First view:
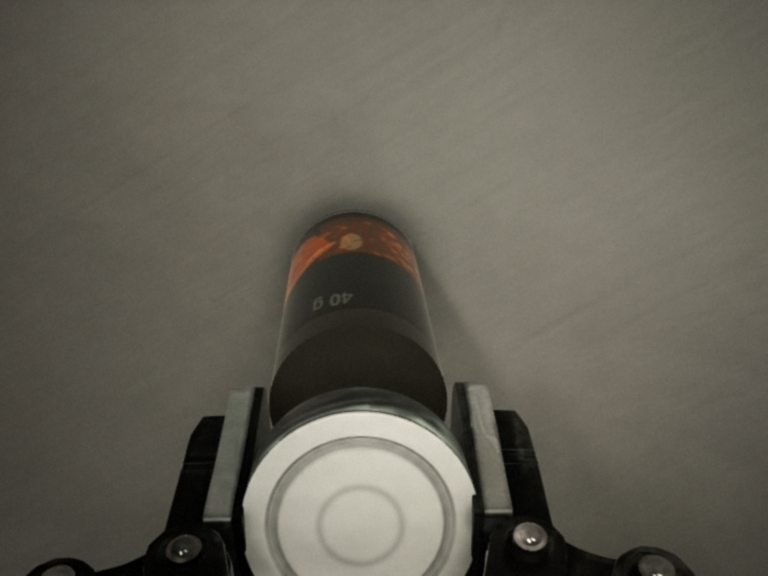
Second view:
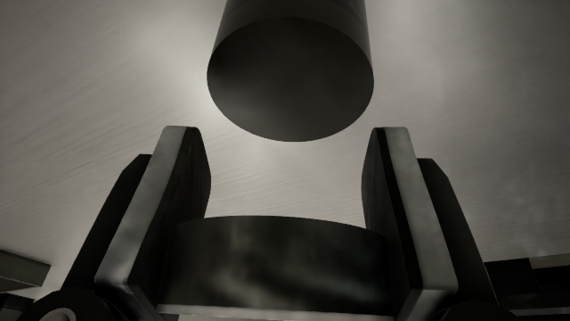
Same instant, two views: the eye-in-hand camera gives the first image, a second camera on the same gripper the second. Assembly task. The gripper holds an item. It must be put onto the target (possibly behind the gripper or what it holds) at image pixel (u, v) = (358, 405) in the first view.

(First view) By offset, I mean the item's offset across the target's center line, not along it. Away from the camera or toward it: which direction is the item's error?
Toward the camera.
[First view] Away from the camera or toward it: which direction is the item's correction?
Away from the camera.
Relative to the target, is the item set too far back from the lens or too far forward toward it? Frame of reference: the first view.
Too far forward toward the lens, 3 mm.
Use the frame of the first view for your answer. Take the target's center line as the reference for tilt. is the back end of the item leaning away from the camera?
no
